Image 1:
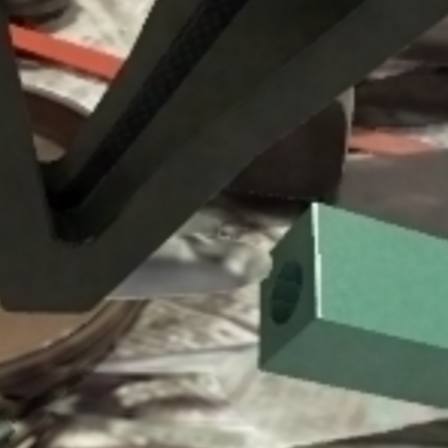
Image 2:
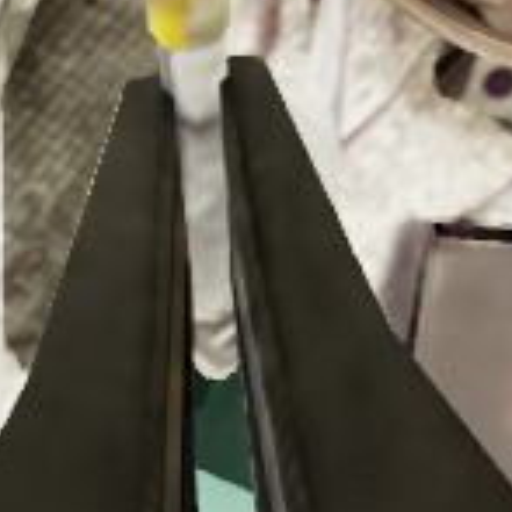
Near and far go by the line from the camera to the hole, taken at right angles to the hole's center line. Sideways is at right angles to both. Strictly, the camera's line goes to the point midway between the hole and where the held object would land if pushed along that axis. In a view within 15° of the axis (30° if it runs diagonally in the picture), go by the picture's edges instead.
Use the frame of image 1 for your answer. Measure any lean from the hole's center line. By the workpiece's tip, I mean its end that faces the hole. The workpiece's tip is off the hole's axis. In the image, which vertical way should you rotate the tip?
Down
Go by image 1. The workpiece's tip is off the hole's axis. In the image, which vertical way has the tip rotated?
Up
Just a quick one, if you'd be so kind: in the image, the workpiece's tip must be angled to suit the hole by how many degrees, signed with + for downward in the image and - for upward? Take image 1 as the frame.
+13°
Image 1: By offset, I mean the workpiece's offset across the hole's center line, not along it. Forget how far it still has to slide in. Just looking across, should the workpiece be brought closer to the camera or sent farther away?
closer
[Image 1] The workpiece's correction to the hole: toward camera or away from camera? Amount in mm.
Toward camera, 1.3 mm.
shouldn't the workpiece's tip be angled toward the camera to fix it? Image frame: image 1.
yes
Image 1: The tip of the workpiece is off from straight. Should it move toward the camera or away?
toward
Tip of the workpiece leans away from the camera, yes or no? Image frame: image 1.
Yes
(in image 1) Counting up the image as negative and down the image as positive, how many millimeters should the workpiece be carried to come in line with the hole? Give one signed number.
+3.4 mm
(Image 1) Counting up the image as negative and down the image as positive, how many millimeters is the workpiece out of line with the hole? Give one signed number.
-3.4 mm
